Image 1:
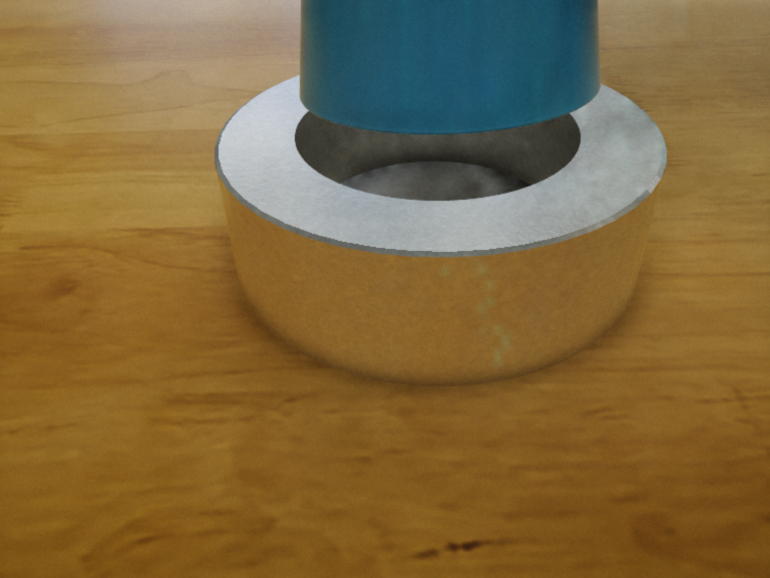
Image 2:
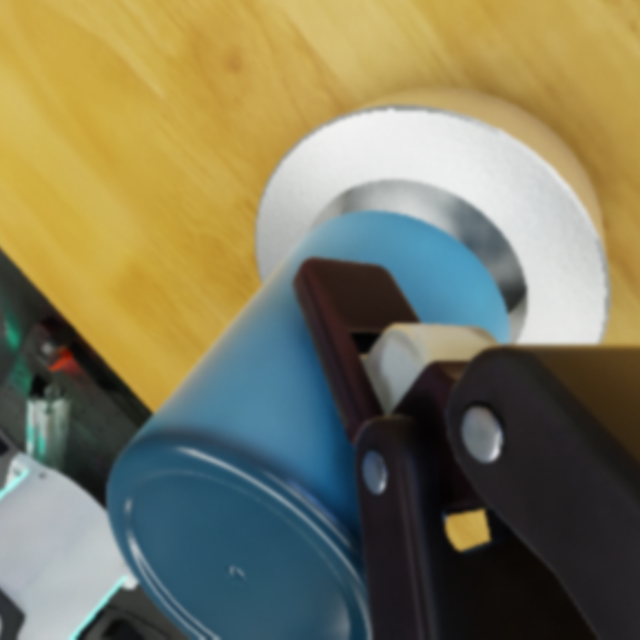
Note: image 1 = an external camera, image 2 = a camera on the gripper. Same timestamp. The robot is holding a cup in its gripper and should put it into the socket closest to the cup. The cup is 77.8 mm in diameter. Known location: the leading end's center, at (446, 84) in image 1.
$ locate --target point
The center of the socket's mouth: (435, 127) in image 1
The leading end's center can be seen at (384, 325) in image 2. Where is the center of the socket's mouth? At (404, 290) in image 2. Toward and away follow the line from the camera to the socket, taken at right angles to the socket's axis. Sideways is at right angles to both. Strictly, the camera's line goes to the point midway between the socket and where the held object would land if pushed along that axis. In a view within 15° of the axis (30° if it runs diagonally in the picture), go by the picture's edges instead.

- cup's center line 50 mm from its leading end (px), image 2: (318, 434)
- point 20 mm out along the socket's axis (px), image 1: (437, 57)
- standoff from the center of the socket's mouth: 14.5 mm
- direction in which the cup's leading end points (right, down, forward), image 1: [0.06, 0.84, 0.53]

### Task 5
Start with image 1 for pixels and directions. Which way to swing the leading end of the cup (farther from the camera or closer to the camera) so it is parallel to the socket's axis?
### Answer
farther

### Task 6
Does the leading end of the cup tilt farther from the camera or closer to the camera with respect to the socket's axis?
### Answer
closer
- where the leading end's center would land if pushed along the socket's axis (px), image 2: (398, 302)
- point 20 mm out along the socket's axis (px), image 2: (384, 323)

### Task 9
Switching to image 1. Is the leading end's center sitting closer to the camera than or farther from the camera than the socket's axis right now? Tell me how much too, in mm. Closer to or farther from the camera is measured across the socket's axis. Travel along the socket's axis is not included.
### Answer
closer, 4.9 mm

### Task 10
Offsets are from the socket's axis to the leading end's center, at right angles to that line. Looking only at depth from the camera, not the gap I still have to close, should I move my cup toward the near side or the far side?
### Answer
Toward the far side.

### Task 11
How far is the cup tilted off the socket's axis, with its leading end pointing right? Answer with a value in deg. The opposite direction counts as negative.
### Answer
2

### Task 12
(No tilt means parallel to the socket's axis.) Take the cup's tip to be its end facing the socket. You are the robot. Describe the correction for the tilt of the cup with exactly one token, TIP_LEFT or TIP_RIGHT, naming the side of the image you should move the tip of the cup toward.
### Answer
TIP_LEFT
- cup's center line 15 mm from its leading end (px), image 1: (446, 24)
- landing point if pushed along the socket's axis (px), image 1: (445, 135)
